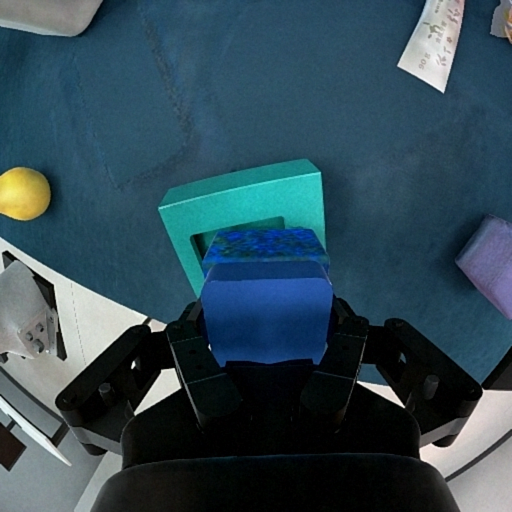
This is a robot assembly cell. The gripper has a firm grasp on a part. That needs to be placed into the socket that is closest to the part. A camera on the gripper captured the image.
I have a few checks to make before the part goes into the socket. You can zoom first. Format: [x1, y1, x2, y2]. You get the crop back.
[160, 180, 420, 440]
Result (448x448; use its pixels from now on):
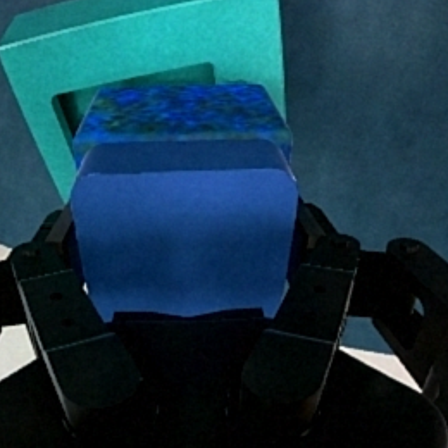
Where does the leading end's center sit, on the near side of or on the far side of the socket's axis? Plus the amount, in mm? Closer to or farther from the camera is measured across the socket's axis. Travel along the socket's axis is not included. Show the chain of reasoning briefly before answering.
Leading end at [182, 162], socket at [148, 145]
Gap along the axis ≈ 11.3 mm
Pushed straight in, it lands at [179, 145]
Its miss has a component of 3.9 px to the far side
Scale that way ≈ 1.89 px/mm
Offset = 3.9 / 1.89 = 2.1 mm
So: far side, 2.1 mm
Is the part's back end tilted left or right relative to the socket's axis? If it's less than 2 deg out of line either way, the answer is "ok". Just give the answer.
left
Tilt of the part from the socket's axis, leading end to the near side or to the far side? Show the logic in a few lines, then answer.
Leading end at [182, 162]
50 mm back along its center line: [184, 240]
If it were straight, that would be at [199, 262]
The difference has a component of 20.6 px to the near side
At about 1.98 px/mm, that's 20.6 / 1.98 = 10.4 mm
Its back end leans asin(10.4 / 50) = 12° that way, so its leading end points to the far side
So: far side
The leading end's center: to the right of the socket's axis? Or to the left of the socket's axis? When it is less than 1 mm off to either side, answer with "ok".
right
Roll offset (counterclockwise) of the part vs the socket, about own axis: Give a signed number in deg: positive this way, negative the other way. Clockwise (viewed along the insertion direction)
-9
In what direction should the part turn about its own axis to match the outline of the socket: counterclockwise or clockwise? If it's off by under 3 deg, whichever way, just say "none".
counterclockwise
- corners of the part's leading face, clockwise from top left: [94, 88], [266, 83], [257, 224], [110, 228]
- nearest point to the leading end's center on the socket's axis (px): [149, 162]
